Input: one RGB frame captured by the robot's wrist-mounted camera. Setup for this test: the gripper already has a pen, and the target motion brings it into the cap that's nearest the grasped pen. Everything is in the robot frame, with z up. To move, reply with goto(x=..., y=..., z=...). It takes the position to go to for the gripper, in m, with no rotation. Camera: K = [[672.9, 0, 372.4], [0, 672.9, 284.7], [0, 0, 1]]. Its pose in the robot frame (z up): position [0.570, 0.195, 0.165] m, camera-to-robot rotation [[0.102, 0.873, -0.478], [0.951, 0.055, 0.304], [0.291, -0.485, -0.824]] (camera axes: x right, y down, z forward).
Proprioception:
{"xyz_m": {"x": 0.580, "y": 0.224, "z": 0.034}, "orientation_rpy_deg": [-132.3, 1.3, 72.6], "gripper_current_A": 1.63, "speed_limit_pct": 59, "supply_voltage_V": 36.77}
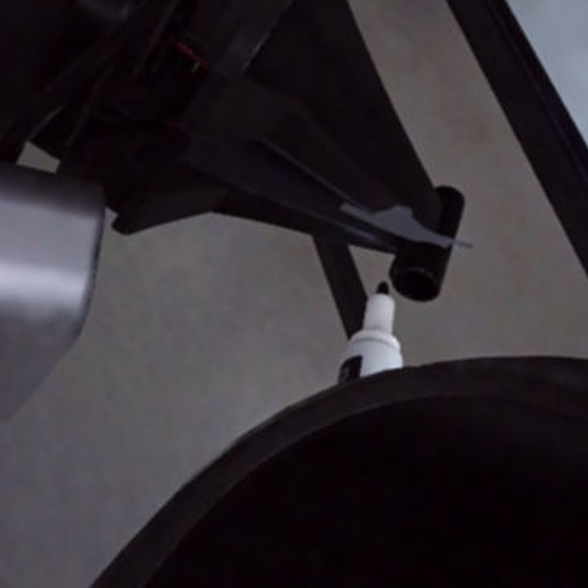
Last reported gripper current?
1.63 A
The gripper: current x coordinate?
0.580
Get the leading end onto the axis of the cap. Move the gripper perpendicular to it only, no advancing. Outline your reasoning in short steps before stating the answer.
Now at {"x": 0.580, "y": 0.224, "z": 0.034}
Move by {"x": 0.003, "y": 0.007, "z": 0.002}
x: 0.580 + 0.003 = 0.583
y: 0.224 + 0.007 = 0.231
z: 0.034 + 0.002 = 0.036
Answer: goto(x=0.583, y=0.231, z=0.036)
